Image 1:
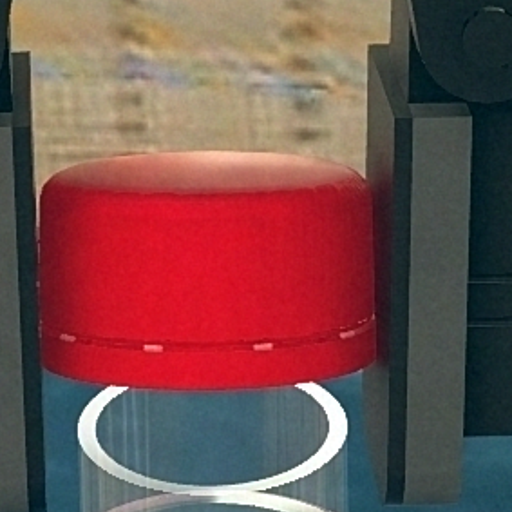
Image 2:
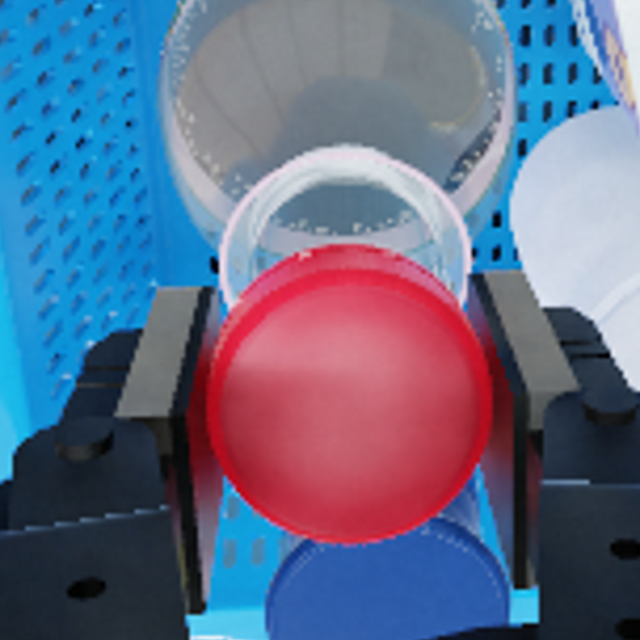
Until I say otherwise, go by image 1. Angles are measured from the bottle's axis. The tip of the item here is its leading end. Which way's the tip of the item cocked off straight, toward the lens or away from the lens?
Toward

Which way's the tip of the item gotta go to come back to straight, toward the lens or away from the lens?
Away

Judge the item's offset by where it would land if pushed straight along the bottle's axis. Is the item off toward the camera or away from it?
toward

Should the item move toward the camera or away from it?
away
